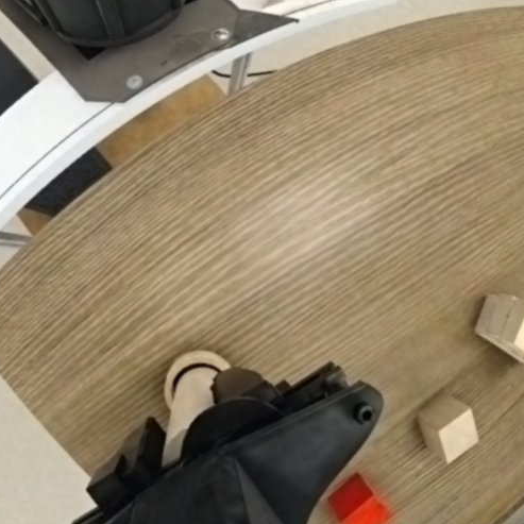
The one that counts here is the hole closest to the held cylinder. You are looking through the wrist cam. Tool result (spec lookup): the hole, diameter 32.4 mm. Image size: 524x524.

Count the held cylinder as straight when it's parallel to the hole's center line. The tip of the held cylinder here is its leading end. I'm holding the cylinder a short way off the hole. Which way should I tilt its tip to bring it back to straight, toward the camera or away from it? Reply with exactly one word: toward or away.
toward

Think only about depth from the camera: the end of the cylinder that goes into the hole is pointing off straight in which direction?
Away from the camera

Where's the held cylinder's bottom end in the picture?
(202, 393)

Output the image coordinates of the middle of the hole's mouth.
(200, 391)

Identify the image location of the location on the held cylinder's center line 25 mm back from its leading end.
(202, 406)

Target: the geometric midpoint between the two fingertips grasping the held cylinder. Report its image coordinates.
(197, 417)

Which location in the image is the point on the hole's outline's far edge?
(201, 419)

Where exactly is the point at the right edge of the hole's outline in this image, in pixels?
(230, 391)

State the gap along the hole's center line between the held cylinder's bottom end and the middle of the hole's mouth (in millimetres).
2 mm

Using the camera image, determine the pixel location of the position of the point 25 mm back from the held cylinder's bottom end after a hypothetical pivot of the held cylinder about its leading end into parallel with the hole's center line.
(202, 409)

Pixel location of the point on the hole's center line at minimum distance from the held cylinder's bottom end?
(200, 393)

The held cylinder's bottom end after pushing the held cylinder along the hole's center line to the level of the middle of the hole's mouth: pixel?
(202, 392)
